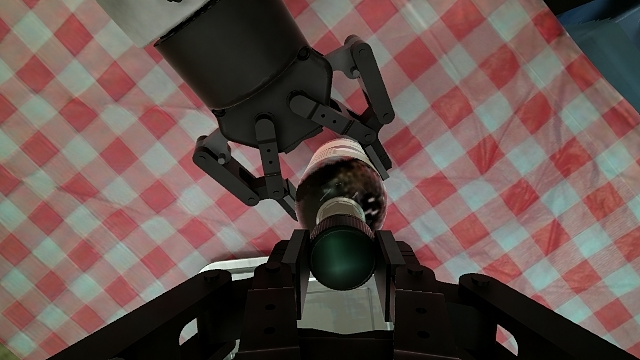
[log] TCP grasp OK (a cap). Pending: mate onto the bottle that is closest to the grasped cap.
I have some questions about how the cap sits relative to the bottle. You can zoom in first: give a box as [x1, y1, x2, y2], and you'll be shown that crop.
[280, 140, 430, 290]
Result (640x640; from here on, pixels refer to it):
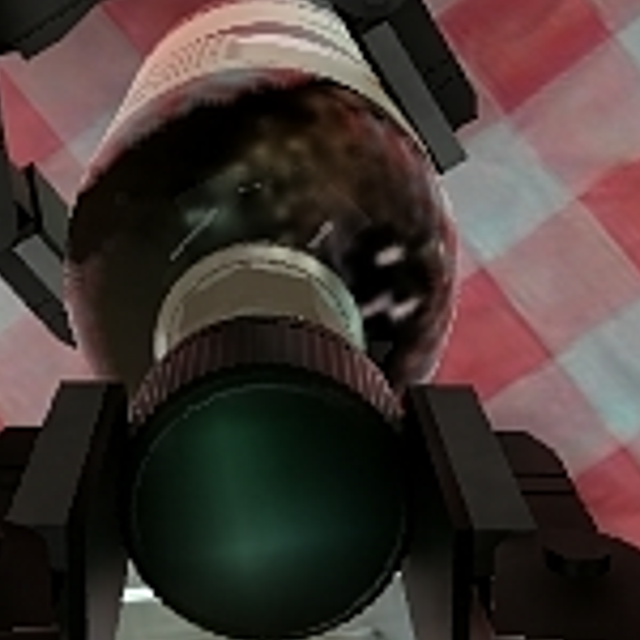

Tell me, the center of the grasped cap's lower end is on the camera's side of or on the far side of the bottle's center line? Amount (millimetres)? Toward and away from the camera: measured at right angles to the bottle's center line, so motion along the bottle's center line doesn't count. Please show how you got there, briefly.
Leading end at (264, 444), bottle at (259, 385)
Gap along the axis ≈ 29.2 mm
Pushed straight on, it lands at (263, 353)
Its miss has a component of 32.1 px towards the camera
Scale that way ≈ 7.45 px/mm
Offset = 32.1 / 7.45 = 4.3 mm
Answer: 4.3 mm to the camera's side
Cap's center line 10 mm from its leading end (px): (265, 482)
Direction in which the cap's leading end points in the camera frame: [0.05, -0.20, 0.98]
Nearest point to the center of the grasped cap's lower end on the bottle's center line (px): (260, 481)
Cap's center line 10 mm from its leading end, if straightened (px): (265, 483)
